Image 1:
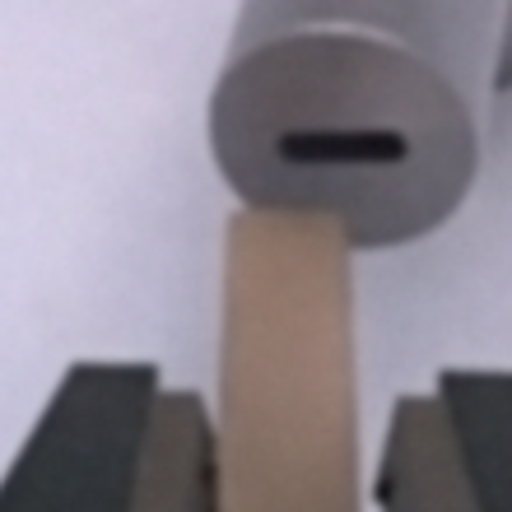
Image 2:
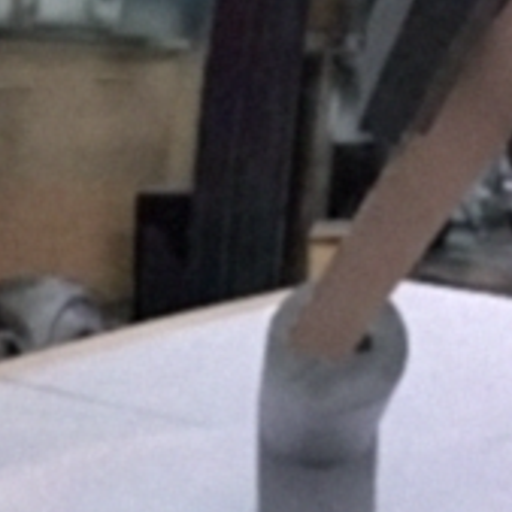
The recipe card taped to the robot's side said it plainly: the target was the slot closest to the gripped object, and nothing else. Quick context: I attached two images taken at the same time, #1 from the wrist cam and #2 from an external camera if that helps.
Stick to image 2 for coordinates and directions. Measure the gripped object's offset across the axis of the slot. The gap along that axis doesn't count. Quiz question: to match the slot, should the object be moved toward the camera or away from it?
Away from it
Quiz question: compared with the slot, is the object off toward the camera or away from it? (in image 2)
Toward it
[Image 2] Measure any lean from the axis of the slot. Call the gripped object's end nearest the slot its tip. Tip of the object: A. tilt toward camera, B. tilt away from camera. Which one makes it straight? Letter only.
B
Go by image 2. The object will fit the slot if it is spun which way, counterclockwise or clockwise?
counterclockwise
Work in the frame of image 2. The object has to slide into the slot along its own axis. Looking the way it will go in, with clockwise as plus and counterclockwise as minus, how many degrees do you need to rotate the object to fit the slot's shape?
-12°
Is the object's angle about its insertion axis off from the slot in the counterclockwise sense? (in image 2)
No.
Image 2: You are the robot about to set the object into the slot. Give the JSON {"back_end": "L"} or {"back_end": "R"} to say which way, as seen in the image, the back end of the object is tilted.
{"back_end": "R"}
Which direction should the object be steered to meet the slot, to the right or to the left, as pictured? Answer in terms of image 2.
It should be steered to the right.
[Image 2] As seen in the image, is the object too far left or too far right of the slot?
Too far left
